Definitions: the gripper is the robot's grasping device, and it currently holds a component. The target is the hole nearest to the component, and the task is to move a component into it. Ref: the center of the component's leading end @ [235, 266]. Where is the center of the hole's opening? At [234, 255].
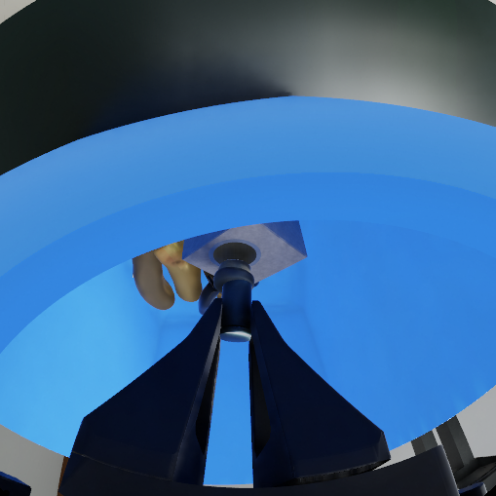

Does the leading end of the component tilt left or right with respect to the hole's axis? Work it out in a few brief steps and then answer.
Leading end at [235, 266]
30 mm back along its center line: [231, 326]
If it were straight, that would be at [237, 326]
The difference has a component of 5.9 px left
At about 2.46 px/mm, that's 5.9 / 2.46 = 2.4 mm
Its tail end leans asin(2.4 / 30) = 5° that way, so its leading end points right
Final answer: right

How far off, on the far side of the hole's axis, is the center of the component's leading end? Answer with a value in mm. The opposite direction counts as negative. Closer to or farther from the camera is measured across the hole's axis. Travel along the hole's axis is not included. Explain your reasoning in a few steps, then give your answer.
Leading end at [235, 266], hole at [234, 255]
Gap along the axis ≈ 6.2 mm
Pushed straight in, it lands at [234, 255]
Its miss has a component of 0.3 px towards the camera
Scale that way ≈ 1.18 px/mm
Offset = 0.3 / 1.18 = 0.3 mm
Final answer: -0.3

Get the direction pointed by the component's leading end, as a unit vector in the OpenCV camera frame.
[0.03, -0.71, 0.71]
